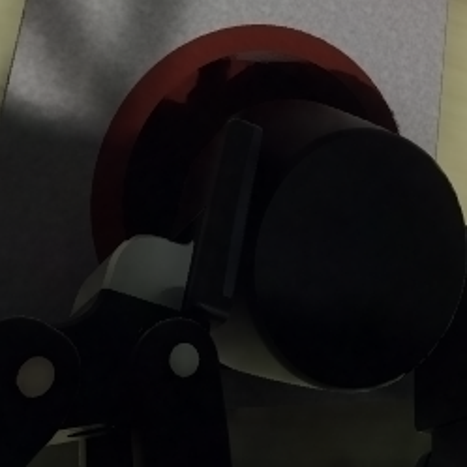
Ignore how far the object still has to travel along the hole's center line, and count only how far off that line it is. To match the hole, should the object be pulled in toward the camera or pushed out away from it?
Pulled in
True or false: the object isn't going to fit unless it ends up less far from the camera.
True
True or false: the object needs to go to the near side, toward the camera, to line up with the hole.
True
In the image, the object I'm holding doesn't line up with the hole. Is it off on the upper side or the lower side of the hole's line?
lower
